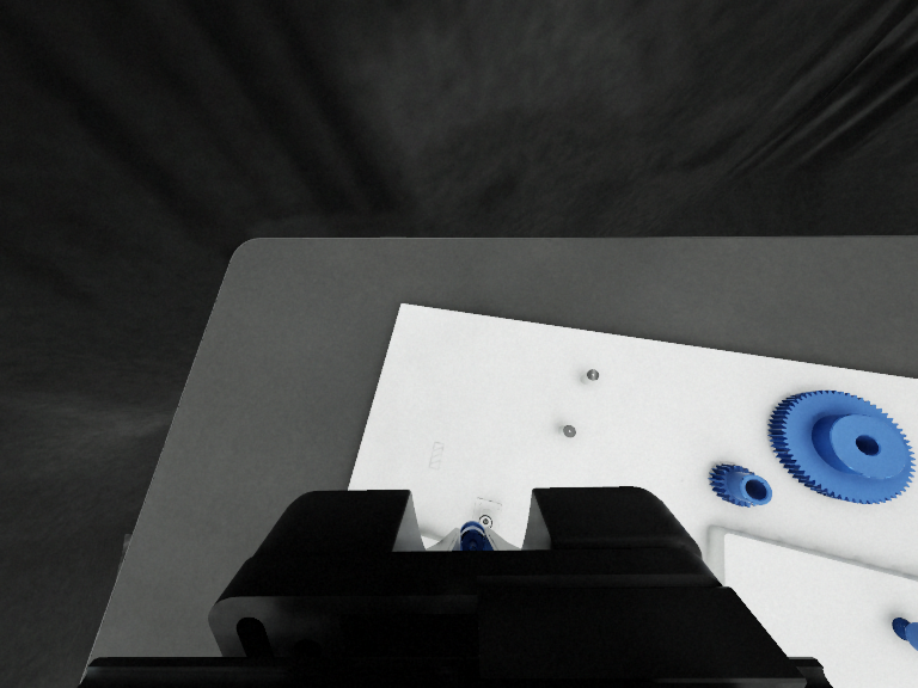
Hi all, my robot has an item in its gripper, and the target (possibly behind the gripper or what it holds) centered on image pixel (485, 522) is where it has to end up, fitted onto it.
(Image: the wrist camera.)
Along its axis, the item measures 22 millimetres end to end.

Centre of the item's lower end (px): [472, 536]
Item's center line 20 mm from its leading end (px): [472, 549]
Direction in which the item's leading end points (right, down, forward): [0.04, 0.33, 0.94]
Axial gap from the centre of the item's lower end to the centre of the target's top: 0.0309 m
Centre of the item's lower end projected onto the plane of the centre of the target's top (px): [477, 518]

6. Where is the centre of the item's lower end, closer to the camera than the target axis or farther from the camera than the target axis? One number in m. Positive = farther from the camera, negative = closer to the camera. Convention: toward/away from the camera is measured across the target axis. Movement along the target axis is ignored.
-0.0008

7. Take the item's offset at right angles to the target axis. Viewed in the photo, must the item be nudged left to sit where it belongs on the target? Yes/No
No

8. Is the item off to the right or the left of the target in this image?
The left

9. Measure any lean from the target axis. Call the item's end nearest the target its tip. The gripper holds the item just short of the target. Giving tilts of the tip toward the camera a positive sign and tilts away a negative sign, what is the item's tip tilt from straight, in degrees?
-5°

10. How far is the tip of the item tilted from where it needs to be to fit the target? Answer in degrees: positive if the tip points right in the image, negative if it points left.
-5°

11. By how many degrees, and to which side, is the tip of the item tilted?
5° to the left
